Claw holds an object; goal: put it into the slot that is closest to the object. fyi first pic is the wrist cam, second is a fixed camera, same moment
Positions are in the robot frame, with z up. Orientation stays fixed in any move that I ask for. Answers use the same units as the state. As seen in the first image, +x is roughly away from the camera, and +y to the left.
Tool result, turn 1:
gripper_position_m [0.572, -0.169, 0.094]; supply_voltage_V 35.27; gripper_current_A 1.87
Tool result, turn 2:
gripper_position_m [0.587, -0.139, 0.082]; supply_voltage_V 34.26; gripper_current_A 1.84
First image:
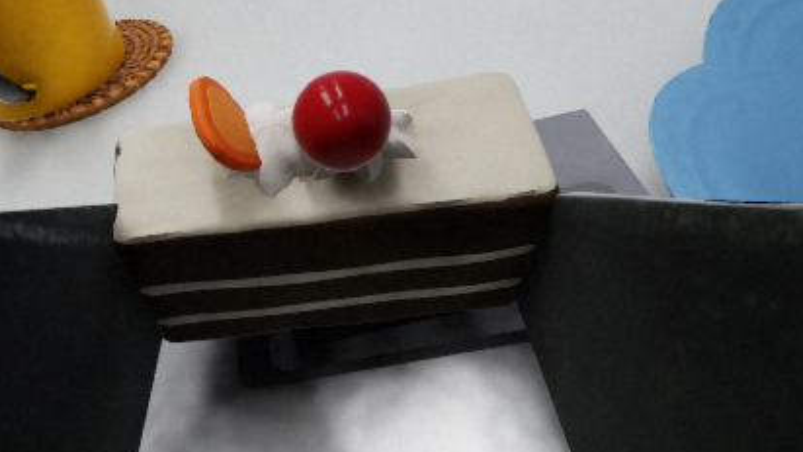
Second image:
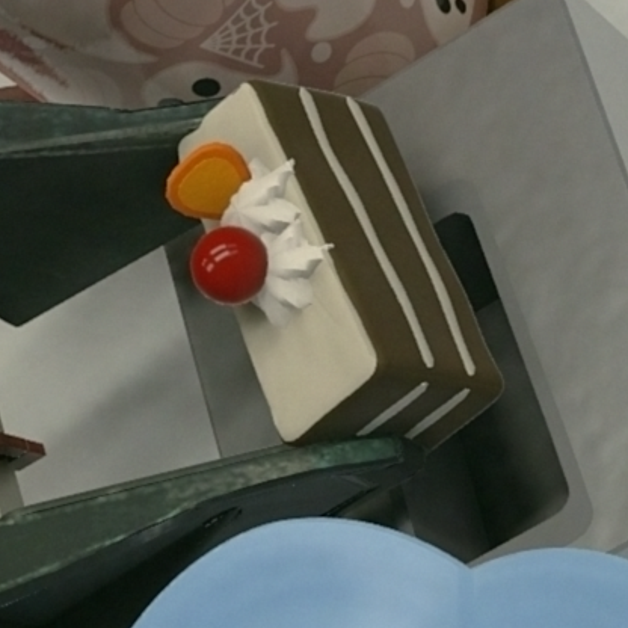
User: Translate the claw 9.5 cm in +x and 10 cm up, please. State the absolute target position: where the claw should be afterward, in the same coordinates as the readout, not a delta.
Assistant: [0.682, -0.139, 0.182]
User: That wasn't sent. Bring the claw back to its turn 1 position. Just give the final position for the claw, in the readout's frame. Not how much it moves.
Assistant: [0.572, -0.169, 0.094]
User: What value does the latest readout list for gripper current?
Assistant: 1.84 A
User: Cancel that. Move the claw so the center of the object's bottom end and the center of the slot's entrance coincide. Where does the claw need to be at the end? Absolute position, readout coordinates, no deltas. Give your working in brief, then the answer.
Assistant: Now at [0.587, -0.139, 0.082]
Move by [-0.001, -0.020, -0.009]
x: 0.587 - 0.001 = 0.586
y: -0.139 - 0.020 = -0.159
z: 0.082 - 0.009 = 0.073
=> [0.586, -0.159, 0.073]
